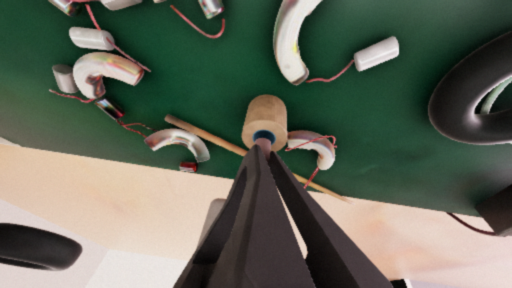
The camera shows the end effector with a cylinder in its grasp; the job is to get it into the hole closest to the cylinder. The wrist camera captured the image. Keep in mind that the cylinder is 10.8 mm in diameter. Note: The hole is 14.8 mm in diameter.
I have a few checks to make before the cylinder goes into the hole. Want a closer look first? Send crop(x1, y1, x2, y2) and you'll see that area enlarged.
crop(230, 110, 330, 210)
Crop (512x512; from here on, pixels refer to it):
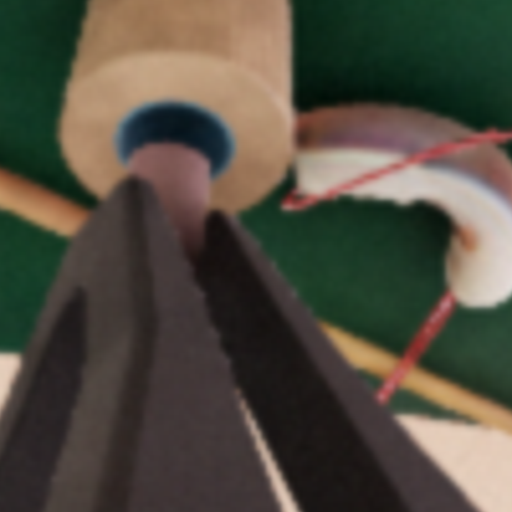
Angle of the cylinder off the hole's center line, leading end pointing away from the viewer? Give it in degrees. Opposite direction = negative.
-11
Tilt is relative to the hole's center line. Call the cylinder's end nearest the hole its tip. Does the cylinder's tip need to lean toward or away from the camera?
It needs to lean away from the camera.
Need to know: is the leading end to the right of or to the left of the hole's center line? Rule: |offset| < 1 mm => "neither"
neither
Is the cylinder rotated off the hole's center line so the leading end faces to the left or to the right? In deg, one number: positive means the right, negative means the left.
2
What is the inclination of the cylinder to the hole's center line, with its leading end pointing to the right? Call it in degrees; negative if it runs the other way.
2
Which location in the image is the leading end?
(170, 162)
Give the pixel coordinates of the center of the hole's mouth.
(174, 146)
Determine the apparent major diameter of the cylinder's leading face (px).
81 px
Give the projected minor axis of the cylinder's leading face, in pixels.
46 px
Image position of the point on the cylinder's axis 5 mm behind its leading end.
(166, 194)
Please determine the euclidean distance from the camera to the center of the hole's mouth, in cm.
11.5 cm
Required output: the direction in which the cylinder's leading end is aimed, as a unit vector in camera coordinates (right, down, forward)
[0.15, -0.82, 0.55]
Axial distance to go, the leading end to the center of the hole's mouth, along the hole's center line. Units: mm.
2.7 mm
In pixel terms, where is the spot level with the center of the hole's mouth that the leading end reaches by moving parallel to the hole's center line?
(172, 148)
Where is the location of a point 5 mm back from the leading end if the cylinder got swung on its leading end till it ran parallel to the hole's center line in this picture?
(168, 189)
